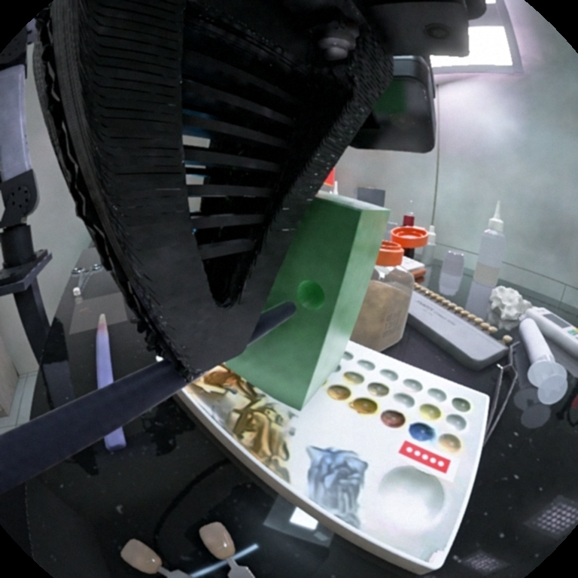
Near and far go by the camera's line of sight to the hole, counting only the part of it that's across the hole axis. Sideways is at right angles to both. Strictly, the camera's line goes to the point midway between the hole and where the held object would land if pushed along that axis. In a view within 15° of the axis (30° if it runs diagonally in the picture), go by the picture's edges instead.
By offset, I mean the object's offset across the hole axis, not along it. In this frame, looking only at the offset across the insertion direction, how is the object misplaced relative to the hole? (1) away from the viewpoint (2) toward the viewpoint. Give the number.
1

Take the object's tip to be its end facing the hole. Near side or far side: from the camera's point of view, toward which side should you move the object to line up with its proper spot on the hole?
Near side

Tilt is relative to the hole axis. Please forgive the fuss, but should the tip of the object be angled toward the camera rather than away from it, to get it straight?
No

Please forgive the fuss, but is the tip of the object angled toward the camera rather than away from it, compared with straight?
Yes

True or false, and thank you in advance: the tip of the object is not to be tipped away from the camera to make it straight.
False
